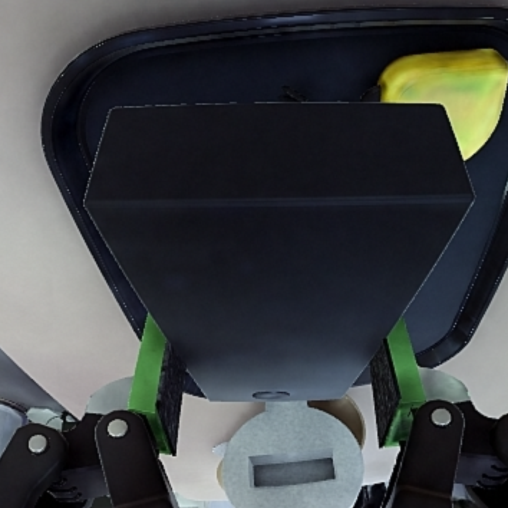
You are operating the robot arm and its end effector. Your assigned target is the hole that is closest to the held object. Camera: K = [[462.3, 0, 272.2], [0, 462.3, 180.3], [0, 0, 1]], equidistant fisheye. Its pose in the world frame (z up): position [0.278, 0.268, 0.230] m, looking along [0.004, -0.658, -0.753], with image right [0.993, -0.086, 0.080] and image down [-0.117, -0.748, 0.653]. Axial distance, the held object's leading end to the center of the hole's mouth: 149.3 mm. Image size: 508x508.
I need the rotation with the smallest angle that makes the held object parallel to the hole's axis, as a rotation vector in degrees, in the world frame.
[-12, 0, 4]
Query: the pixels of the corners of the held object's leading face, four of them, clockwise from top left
(209, 357), (339, 355), (342, 399), (208, 401)
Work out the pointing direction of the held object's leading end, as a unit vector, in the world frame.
[-0.06, -0.98, -0.20]
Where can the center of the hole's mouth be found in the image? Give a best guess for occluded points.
(292, 468)
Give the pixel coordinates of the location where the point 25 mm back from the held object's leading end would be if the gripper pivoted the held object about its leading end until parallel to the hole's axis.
(269, 354)
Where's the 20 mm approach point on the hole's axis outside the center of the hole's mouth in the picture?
(290, 462)
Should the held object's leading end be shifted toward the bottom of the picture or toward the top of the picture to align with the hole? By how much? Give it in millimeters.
6.7 mm down
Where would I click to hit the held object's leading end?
(275, 379)
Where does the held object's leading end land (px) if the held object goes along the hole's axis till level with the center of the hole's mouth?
(292, 459)
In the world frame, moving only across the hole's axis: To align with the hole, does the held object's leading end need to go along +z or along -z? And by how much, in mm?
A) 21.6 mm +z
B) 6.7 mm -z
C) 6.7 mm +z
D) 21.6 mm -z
C
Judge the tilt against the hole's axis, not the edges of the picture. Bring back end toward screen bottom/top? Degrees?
Toward screen top, 11°
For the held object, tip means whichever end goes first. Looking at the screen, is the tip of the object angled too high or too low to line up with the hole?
Too high
